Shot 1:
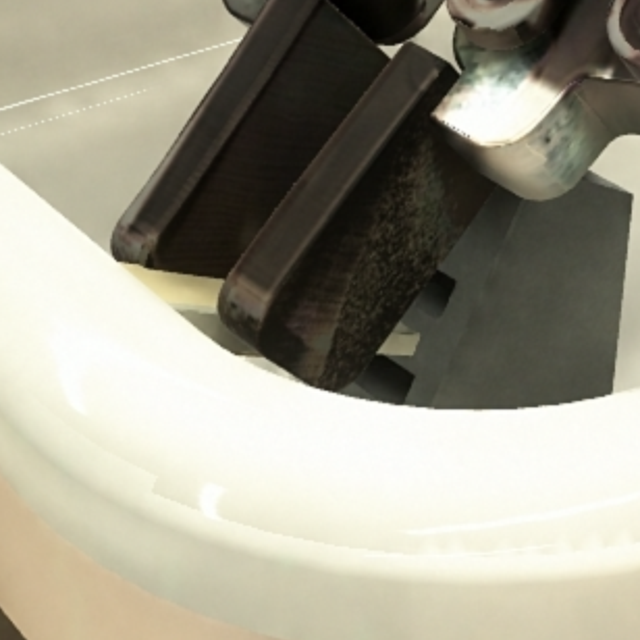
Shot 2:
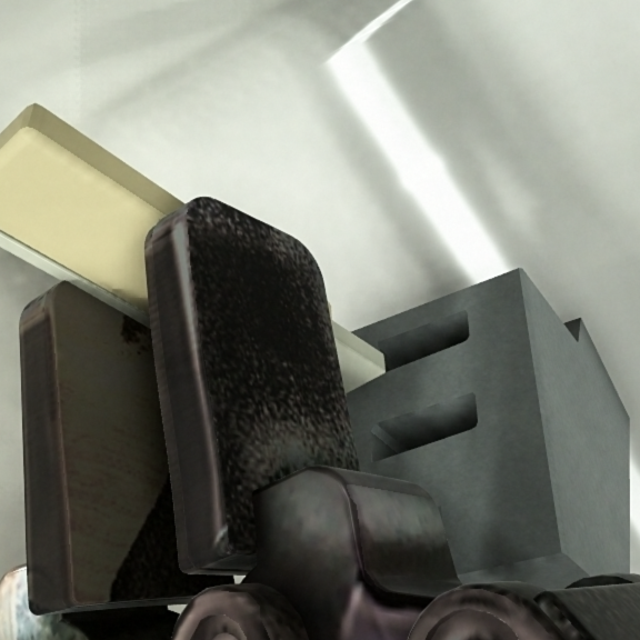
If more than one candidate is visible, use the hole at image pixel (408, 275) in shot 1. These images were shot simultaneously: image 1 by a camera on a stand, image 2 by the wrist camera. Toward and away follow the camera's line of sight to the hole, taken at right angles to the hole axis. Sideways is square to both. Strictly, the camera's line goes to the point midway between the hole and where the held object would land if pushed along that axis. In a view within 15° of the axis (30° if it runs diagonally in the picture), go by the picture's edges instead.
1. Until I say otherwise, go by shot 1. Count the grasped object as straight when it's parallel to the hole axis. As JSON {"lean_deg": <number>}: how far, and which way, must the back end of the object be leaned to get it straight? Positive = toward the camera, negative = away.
{"lean_deg": -8}

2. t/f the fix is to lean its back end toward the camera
false

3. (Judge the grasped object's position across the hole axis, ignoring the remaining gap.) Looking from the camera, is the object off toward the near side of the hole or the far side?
Near side

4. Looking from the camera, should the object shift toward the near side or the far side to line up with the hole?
Far side

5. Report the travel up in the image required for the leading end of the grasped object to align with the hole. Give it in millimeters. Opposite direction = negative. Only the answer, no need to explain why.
7

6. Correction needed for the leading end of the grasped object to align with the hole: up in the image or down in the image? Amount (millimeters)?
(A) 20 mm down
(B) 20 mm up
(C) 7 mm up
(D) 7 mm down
C

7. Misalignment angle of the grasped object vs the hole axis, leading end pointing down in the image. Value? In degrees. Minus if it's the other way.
-1

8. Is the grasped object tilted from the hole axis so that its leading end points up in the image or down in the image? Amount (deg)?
1 degree up

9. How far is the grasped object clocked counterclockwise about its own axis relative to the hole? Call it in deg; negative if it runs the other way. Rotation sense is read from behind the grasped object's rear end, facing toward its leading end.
3

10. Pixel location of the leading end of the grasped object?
(383, 326)

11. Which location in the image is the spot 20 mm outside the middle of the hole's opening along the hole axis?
(301, 256)

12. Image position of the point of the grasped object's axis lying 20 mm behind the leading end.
(286, 317)

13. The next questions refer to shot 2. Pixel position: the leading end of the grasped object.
(352, 381)

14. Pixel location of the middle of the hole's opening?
(422, 427)

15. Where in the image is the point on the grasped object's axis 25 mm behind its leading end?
(216, 298)

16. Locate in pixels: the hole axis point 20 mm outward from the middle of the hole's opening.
(341, 355)

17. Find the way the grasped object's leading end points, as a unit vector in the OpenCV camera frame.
[0.67, 0.45, 0.59]

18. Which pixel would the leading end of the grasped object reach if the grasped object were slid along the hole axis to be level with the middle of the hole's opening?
(381, 407)

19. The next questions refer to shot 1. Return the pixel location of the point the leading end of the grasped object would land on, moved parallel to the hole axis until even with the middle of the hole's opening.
(423, 331)

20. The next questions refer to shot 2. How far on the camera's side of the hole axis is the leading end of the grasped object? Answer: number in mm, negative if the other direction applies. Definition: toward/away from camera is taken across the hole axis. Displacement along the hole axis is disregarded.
-8

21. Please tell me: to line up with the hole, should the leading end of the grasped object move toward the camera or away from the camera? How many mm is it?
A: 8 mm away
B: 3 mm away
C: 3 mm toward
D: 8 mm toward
D

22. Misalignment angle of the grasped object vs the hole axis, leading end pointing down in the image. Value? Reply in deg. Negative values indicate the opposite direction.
-7

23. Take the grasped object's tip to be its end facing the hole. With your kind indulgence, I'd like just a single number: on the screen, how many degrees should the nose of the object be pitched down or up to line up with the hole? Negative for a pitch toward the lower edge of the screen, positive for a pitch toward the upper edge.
-7°
